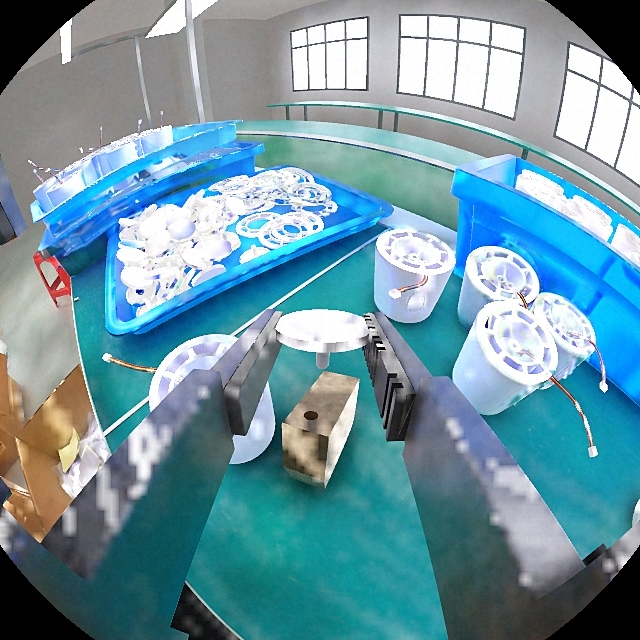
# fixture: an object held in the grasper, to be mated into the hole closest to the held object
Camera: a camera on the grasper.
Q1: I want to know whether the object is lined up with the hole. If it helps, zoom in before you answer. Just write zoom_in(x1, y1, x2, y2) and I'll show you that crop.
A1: zoom_in(220, 290, 390, 460)
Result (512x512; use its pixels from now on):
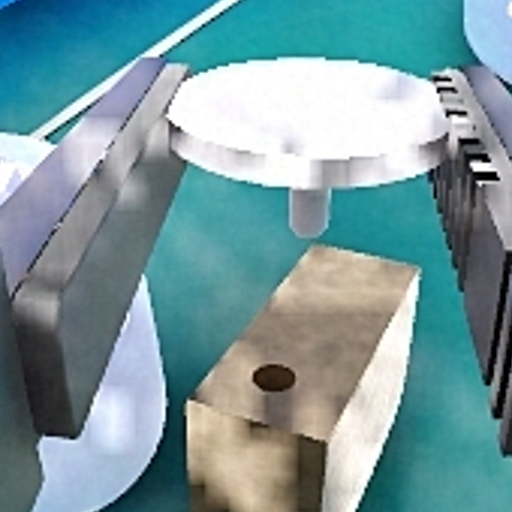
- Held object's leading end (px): x=308, y=232
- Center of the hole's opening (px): x=274, y=377
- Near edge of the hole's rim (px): x=272, y=392
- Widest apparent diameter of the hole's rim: 45 px
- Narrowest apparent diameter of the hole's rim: 28 px
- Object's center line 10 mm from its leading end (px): x=310, y=152
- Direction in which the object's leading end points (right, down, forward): [-0.02, 0.95, 0.30]
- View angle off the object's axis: 62 degrees
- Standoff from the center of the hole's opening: 22.3 mm
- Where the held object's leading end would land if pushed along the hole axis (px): x=298, y=380
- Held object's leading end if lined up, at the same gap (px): x=281, y=229
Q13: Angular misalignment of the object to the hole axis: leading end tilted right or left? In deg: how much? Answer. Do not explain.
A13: 2 degrees right
